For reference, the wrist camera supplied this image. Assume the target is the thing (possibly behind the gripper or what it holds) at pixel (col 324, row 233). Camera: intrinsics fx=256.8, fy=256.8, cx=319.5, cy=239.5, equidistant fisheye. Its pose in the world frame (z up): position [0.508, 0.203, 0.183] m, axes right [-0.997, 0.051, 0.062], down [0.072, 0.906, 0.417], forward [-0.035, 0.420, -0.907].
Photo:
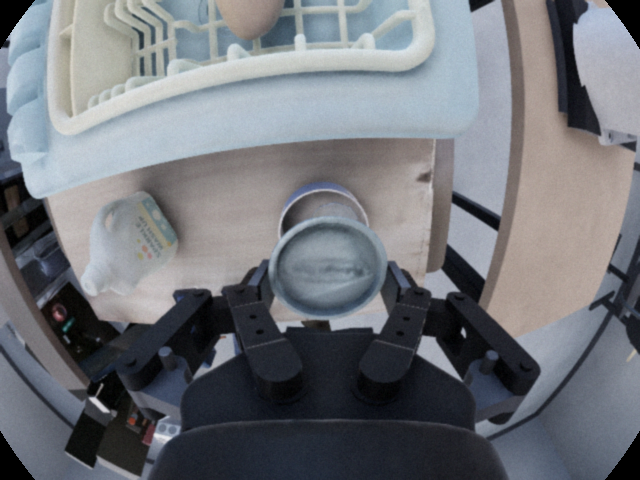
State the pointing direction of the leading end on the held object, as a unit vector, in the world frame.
[0.02, 0.02, -1.00]

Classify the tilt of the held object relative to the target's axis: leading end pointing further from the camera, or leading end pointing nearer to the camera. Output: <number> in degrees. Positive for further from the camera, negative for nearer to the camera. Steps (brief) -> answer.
If it were straight, the held object would be seen about 31° from end-on
It's seen about 30° from end-on
Its tail end leans 31 - 30 = 1° nearer to the camera, so its leading end points further from the camera
Answer: 1

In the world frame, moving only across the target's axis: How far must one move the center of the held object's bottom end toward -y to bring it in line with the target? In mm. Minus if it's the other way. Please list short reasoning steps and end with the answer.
Move to the right ≈ 1.6 mm, along [-0.99, -0.12, 0.00]
Move further from the camera ≈ -5.5 mm, along [-0.12, 0.99, 0.00]
y: 1.6 × -0.12 + -5.5 × 0.99 = -5.6 mm
Answer: 5.6

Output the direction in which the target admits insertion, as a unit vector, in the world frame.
[0.00, 0.00, -1.00]

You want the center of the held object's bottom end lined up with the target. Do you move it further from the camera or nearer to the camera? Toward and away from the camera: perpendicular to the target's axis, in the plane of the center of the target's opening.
Nearer

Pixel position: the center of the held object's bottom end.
x=327, y=266

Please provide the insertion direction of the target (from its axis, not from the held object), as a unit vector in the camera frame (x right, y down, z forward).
[-0.06, -0.42, 0.91]

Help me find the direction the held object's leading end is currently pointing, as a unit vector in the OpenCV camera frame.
[-0.08, -0.40, 0.91]

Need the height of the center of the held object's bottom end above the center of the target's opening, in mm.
34.3

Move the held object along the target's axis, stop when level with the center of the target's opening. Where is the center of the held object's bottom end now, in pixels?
x=323, y=241

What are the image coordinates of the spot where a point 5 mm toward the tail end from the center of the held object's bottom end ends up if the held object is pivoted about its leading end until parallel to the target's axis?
x=328, y=271
